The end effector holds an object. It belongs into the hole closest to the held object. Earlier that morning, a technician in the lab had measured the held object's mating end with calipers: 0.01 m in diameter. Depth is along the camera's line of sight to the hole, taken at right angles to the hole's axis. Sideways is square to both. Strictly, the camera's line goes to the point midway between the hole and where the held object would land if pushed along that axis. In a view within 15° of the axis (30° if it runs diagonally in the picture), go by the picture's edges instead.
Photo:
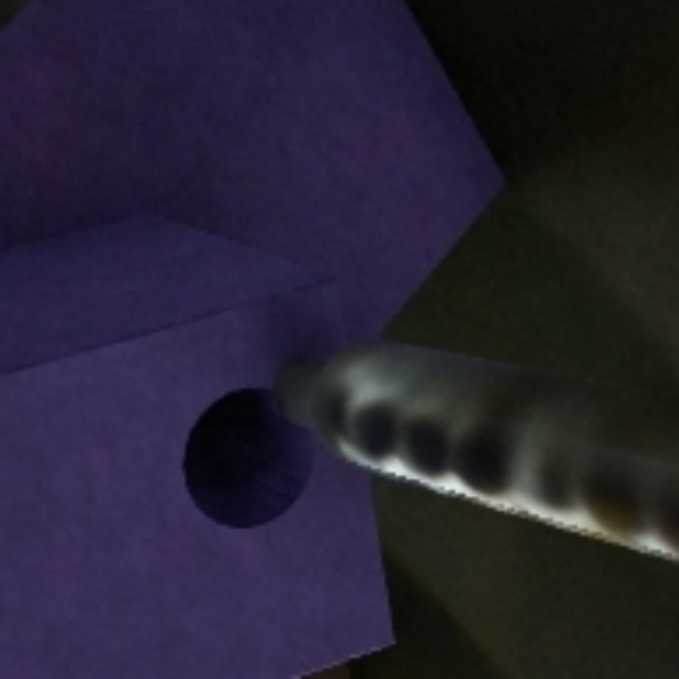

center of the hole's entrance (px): [249, 457]
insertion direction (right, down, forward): [-0.54, -0.14, 0.83]
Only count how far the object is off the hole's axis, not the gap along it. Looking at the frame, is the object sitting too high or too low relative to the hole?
Too high
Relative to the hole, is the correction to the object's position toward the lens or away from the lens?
Toward the lens
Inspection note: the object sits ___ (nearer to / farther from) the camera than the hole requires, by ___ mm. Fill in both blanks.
Farther from, 1 mm
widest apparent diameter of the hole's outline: 146 px
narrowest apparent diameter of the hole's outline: 127 px
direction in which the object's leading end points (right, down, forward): [-0.47, -0.04, 0.88]
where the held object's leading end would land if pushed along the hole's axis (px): [298, 385]
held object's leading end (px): [307, 388]
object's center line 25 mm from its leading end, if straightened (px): [461, 453]
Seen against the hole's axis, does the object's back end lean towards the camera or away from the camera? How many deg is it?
7 degrees towards
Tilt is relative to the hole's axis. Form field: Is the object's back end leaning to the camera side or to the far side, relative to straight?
The back end leans 7° to the camera side.
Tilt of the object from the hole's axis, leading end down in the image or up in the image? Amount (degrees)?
3 degrees down
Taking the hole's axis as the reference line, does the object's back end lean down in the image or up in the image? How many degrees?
3 degrees up
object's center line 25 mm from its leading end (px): [438, 420]
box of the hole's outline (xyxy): [182, 387, 314, 528]
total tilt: 7 degrees
